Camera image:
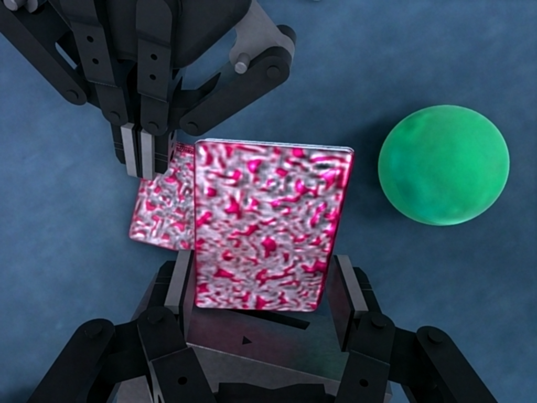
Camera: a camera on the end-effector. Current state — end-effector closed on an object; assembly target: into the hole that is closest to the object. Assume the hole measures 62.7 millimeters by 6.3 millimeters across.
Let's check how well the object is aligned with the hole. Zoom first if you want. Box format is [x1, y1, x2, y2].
[90, 50, 380, 340]
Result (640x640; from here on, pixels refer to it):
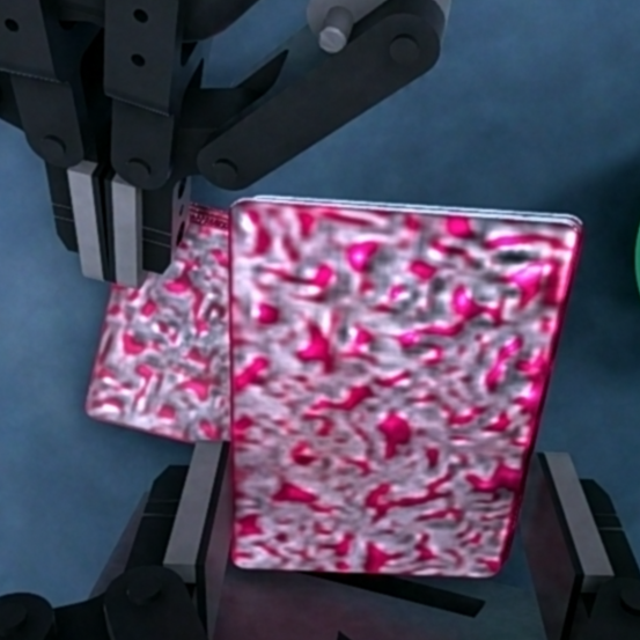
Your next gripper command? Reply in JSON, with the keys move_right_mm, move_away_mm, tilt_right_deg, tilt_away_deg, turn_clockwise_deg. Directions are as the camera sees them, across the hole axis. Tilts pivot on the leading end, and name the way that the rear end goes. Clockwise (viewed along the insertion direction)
{"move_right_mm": -3.3, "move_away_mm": 1.7, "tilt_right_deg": 9, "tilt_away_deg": 6, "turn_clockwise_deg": 7}
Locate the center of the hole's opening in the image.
(354, 576)
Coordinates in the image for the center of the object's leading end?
(372, 569)
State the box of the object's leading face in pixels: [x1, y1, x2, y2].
[240, 556, 500, 581]
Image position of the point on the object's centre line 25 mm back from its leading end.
(381, 487)
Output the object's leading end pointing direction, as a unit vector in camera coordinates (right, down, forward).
[-0.09, 0.83, 0.55]
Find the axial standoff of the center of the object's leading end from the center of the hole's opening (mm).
6
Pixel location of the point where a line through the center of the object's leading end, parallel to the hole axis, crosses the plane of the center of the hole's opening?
(366, 586)
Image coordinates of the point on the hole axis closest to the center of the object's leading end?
(360, 559)
